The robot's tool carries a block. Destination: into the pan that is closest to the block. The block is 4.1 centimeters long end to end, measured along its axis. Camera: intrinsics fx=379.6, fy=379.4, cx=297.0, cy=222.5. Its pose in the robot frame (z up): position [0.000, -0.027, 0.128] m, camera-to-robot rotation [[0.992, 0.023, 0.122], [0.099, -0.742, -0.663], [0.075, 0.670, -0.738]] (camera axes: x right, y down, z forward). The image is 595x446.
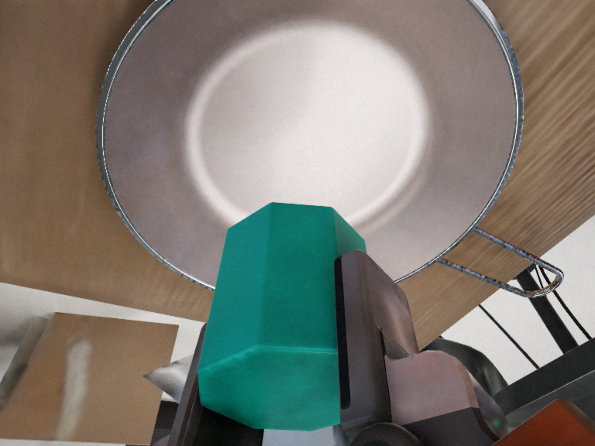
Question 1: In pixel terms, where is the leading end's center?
(294, 253)

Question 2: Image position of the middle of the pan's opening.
(313, 185)

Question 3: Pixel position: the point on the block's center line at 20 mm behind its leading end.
(292, 312)

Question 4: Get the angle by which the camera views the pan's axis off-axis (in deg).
37

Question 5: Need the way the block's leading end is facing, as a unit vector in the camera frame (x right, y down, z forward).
[0.01, -0.66, 0.75]

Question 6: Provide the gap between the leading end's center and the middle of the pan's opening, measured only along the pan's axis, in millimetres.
28.9

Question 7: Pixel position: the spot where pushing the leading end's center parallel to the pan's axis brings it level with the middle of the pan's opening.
(288, 191)

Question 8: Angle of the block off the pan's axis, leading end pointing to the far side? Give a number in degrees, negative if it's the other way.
1

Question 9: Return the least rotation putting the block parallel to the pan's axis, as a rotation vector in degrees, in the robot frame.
[0, 5, 0]

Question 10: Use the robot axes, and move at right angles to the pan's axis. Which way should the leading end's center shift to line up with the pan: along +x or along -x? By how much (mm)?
8.2 mm +x

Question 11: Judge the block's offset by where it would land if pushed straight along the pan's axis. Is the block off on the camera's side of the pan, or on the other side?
the other side

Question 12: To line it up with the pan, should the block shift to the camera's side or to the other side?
the camera's side

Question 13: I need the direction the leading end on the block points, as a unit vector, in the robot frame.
[0.08, 0.00, -1.00]
